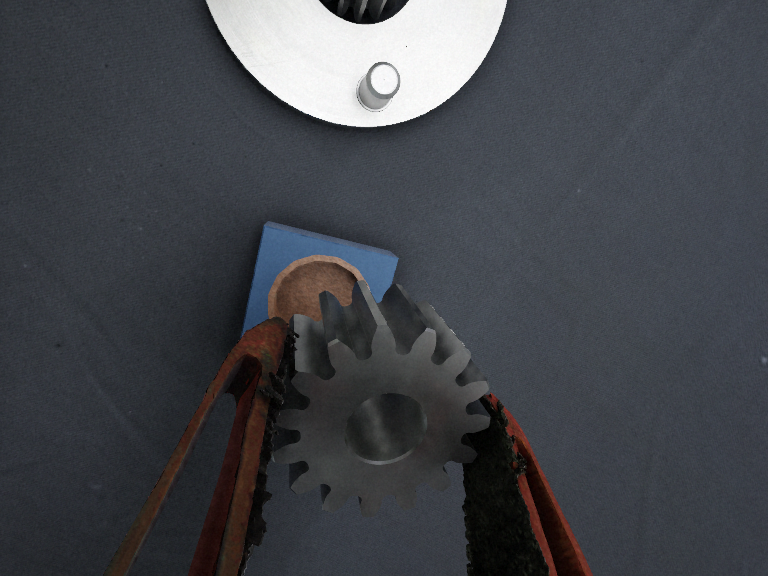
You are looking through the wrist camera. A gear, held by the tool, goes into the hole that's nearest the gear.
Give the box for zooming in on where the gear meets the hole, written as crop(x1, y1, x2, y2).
crop(190, 156, 610, 576)
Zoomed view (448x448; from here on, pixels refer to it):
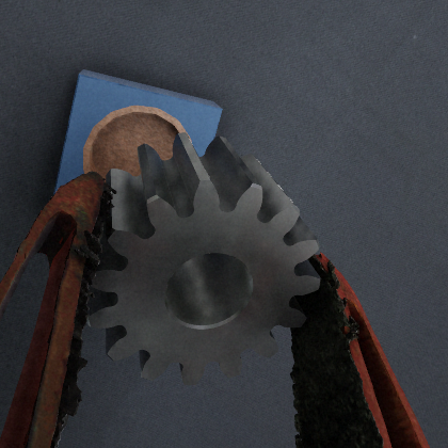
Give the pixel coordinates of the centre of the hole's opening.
(139, 160)
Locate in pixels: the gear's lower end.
(186, 221)
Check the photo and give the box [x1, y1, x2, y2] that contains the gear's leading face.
[90, 132, 275, 299]
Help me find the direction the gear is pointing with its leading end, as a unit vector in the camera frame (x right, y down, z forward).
[-0.20, -0.33, 0.92]
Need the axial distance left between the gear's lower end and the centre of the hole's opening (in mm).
100.8
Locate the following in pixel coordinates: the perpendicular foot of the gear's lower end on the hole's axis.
(152, 280)
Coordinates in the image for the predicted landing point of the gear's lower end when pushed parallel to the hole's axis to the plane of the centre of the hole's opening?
(156, 128)
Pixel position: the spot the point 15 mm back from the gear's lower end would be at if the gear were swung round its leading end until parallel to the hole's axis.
(196, 252)
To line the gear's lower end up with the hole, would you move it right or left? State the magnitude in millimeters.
7.8 mm left
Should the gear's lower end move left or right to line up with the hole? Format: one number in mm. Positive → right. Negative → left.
-7.8
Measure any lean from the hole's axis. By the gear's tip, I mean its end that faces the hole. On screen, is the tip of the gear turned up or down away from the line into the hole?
up
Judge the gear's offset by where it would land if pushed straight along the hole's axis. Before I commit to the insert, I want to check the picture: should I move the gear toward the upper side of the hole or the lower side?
Move it toward the lower side in the picture.
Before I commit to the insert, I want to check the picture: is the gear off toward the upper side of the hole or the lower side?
It's off toward the upper side in the picture.
